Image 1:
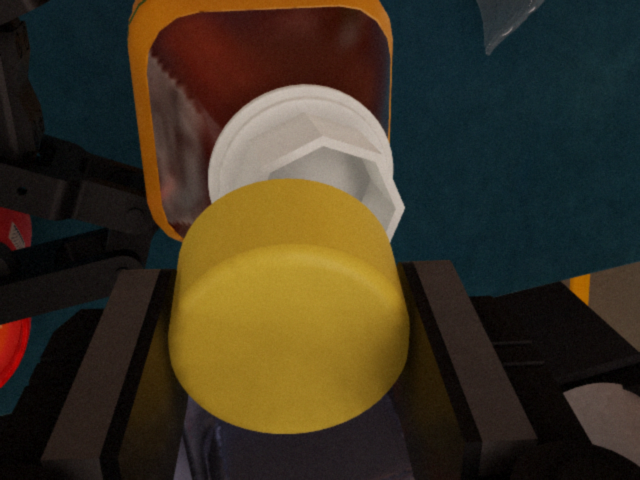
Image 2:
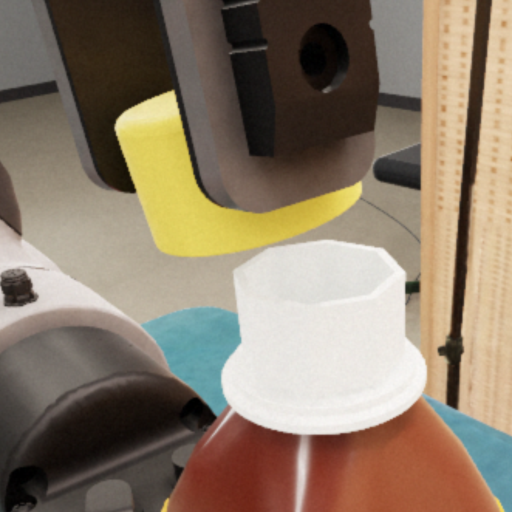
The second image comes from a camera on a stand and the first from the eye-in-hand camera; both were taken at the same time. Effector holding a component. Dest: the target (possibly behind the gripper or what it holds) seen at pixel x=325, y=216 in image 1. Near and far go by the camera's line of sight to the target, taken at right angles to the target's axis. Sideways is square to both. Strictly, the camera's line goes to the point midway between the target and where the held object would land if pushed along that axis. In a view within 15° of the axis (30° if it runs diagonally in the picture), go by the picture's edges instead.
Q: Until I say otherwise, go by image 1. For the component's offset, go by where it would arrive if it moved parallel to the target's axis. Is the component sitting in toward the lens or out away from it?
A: out
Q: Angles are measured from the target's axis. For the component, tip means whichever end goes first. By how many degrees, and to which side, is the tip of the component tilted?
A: 10.5° to the right
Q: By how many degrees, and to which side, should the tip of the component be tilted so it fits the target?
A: 10.5° to the left
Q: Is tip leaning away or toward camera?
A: toward
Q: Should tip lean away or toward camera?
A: away
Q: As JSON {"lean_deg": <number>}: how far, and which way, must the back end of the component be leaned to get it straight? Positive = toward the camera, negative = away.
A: {"lean_deg": 4.1}
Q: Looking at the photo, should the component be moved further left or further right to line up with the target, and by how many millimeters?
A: Further right, 8.8 mm
